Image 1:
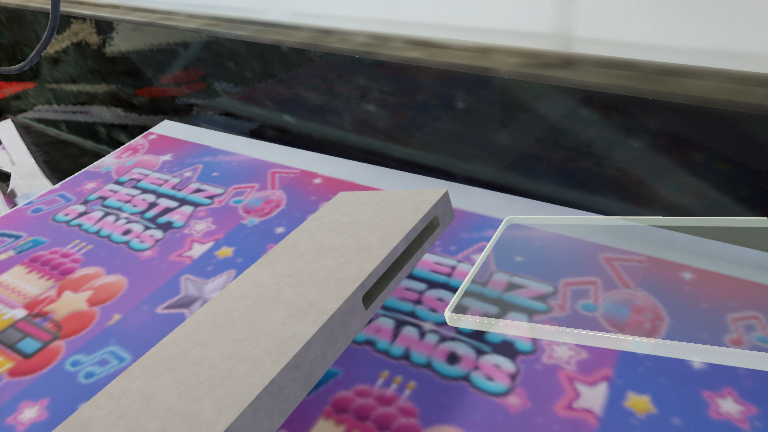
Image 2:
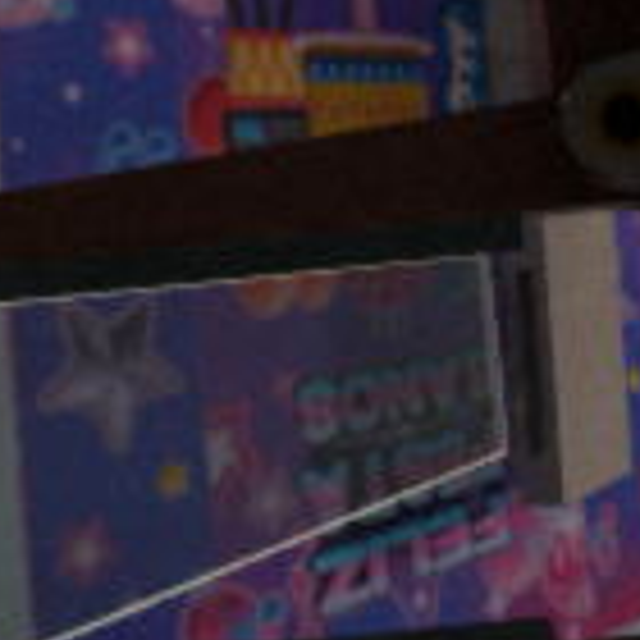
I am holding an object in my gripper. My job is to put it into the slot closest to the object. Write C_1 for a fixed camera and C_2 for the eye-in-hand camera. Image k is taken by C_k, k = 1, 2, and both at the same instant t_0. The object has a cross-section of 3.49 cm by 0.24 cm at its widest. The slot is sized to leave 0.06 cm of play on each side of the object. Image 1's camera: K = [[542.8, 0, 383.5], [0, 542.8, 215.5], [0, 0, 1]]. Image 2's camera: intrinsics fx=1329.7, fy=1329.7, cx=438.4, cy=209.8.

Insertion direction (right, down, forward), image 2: [0.46, 0.00, 0.89]
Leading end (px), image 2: [493, 351]
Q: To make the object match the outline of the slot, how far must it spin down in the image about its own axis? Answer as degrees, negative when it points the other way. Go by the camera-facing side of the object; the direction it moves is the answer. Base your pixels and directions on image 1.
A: -1.7
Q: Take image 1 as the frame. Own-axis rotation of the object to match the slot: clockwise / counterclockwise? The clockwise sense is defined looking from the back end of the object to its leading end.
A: Clockwise
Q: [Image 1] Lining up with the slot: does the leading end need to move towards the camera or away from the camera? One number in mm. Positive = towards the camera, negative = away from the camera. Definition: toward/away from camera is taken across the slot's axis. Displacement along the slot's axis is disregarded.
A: -5.1
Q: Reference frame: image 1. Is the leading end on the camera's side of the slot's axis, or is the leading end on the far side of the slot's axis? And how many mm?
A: 5.1 mm to the camera's side
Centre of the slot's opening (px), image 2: [530, 364]
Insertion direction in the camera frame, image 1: [-0.80, 0.00, 0.60]
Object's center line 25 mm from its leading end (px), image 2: [424, 369]
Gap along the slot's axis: 21.9 mm
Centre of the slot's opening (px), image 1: [404, 258]
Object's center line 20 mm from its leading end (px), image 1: [575, 270]
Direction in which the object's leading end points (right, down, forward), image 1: [-0.81, -0.01, 0.59]
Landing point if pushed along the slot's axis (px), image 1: [391, 258]
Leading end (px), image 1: [477, 264]
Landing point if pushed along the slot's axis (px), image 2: [542, 340]
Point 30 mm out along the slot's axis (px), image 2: [460, 382]
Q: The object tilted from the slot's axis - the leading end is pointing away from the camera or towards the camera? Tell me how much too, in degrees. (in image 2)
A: 0.8° towards
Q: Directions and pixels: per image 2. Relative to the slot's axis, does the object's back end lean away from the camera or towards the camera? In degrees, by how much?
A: 0.8° away
